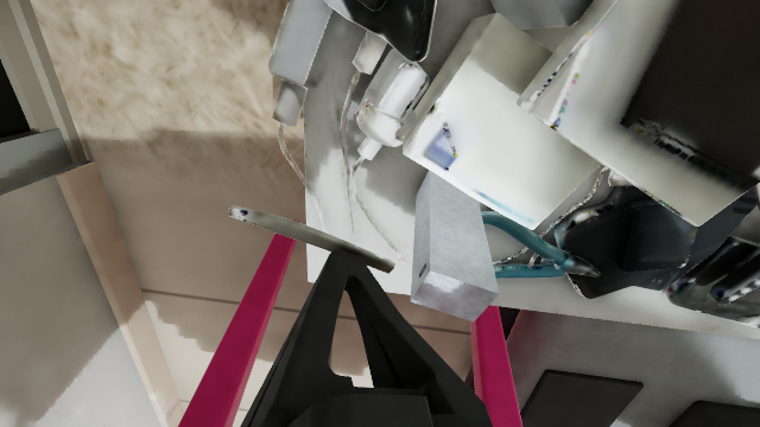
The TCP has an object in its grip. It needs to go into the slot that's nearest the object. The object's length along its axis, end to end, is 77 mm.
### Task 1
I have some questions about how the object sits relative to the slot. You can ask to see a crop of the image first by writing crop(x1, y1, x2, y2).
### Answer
crop(330, 190, 480, 340)
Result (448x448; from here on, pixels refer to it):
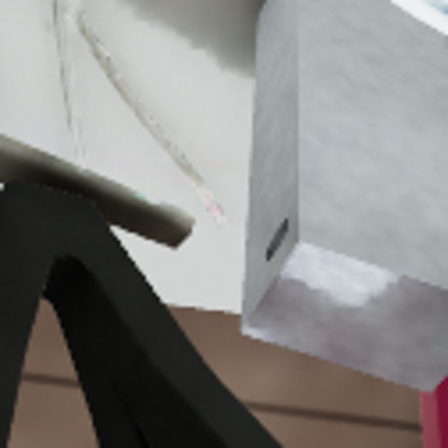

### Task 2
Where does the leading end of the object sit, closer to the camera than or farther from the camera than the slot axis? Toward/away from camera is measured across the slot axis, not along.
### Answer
Closer
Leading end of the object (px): (190, 234)
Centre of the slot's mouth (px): (277, 239)
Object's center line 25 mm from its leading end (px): (40, 179)
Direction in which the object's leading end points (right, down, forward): [0.92, 0.36, 0.17]
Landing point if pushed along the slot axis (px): (280, 263)
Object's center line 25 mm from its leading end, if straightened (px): (37, 183)
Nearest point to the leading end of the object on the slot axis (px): (191, 211)
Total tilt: 4.7°
